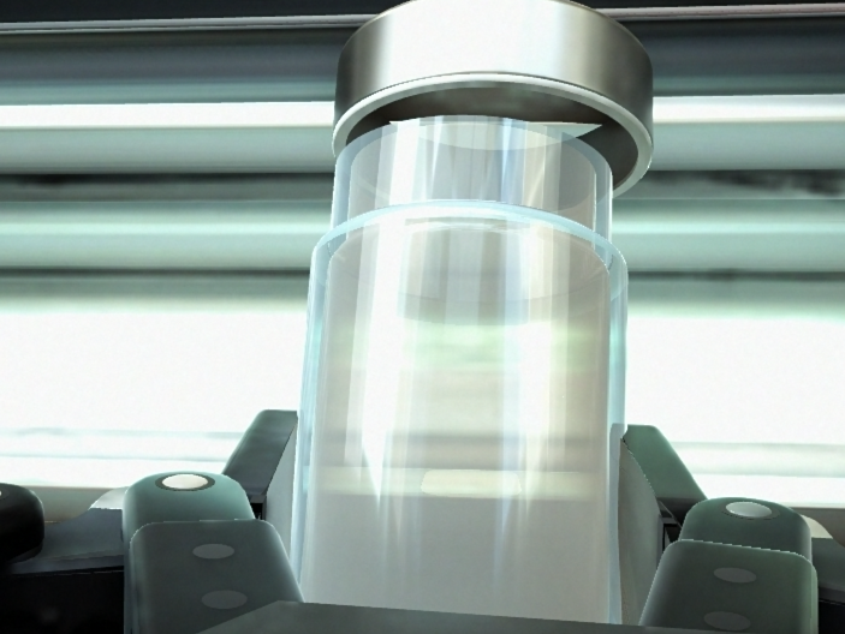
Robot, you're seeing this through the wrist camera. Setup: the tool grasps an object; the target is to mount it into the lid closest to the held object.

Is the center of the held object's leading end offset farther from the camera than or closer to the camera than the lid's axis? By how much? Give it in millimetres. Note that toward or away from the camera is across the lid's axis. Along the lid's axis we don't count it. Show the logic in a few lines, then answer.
Leading end at (472, 177), lid at (490, 157)
Gap along the axis ≈ 2.2 mm
Pushed straight in, it lands at (473, 163)
Its miss has a component of 6.4 px farther from the camera
Scale that way ≈ 3.16 px/mm
Offset = 6.4 / 3.16 = 2.0 mm
Final answer: farther, 2.0 mm
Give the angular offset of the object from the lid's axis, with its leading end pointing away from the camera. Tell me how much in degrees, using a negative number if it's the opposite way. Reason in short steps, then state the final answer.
If it were straight, the object would be seen about 65° from end-on
It's seen about 65° from end-on
Its back end leans 65 - 65 = 0°
Final answer: 0
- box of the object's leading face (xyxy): [336, 113, 611, 230]
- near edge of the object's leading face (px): (474, 113)
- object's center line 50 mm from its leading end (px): (457, 536)
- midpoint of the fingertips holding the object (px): (456, 488)
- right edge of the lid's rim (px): (638, 162)
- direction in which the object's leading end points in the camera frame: [0.06, -0.94, 0.33]
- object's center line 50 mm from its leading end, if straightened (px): (457, 536)
